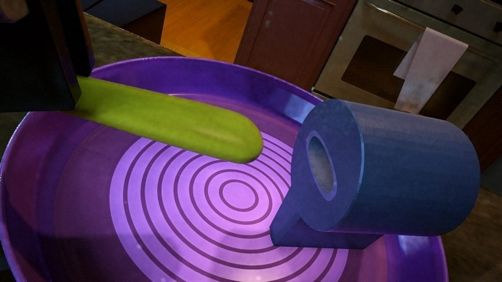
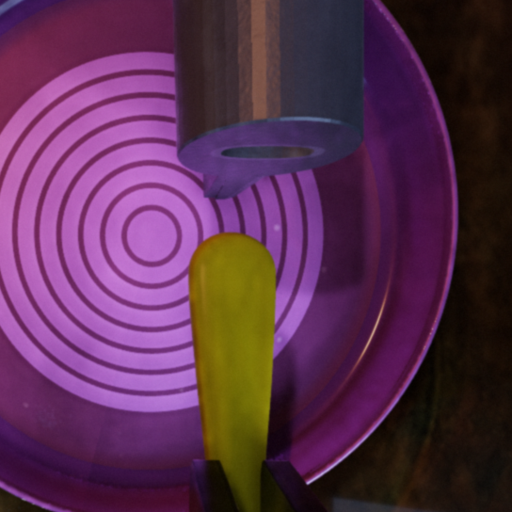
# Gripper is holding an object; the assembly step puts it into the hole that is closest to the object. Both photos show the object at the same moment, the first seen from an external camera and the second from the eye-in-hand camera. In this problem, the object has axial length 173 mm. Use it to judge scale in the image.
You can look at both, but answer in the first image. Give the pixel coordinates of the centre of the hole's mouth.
[320, 163]
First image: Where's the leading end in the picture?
[262, 143]
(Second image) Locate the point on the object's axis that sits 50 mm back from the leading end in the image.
[233, 424]
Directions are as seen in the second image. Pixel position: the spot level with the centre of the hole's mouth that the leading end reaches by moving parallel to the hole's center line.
[229, 155]
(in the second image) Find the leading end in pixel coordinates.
[231, 232]
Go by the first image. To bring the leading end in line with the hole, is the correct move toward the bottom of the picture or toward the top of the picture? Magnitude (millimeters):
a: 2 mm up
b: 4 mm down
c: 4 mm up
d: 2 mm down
b
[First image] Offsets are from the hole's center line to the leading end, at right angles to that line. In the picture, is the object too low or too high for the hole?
It's too high in the picture.
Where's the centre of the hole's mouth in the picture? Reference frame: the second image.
[267, 152]
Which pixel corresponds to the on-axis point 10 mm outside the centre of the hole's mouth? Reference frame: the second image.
[268, 192]
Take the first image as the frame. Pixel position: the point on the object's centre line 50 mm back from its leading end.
[116, 104]
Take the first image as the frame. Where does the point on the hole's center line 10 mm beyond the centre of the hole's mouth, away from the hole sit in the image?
[294, 160]
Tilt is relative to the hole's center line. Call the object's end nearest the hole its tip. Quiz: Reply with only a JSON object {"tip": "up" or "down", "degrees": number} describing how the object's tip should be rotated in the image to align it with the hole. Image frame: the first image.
{"tip": "up", "degrees": 7}
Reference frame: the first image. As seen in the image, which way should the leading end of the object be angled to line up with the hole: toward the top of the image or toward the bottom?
top
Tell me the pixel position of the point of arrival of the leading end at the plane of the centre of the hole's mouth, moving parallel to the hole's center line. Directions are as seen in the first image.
[309, 149]
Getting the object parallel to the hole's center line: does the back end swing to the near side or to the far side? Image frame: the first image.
far side
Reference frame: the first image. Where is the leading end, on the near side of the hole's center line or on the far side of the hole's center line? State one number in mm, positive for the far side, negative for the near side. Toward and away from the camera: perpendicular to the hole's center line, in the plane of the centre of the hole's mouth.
8
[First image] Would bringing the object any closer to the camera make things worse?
No
